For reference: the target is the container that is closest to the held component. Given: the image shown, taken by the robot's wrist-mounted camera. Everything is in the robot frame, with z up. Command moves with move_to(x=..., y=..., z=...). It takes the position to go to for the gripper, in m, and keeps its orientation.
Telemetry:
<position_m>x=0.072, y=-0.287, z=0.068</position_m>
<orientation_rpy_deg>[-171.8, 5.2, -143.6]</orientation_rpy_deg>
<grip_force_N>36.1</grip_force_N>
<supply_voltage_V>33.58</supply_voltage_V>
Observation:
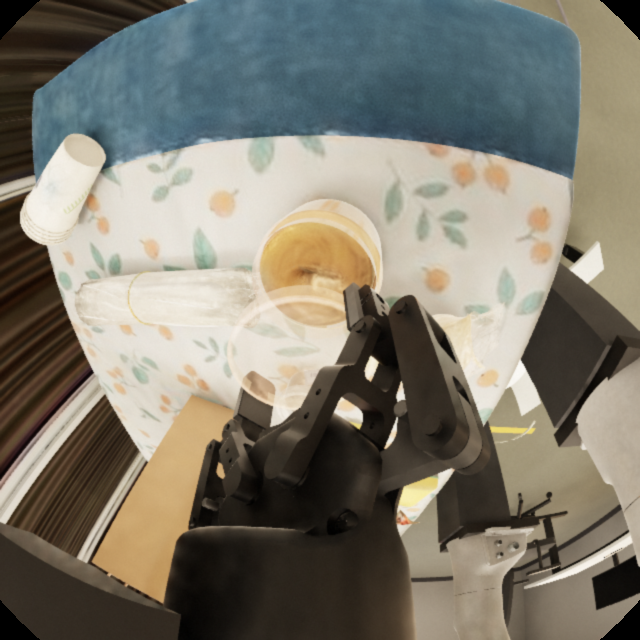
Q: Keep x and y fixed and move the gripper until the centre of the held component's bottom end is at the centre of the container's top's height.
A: move_to(x=0.072, y=-0.287, z=0.033)
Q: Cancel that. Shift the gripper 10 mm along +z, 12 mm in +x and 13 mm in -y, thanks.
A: move_to(x=0.084, y=-0.300, z=0.078)
